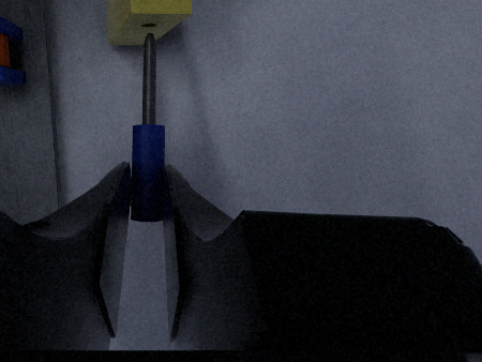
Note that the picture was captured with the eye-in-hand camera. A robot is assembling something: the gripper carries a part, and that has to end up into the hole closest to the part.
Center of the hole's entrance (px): [149, 25]
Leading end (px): [150, 33]
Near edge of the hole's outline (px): [149, 23]
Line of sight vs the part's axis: 67°
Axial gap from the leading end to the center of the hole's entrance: 4 mm
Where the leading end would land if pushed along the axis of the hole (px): [149, 25]
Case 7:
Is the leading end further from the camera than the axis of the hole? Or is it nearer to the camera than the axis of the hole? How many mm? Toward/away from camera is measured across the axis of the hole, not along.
0 mm
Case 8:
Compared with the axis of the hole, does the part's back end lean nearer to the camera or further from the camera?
Nearer
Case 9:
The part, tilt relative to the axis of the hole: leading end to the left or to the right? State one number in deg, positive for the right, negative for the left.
4
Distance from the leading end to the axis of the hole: 0 mm
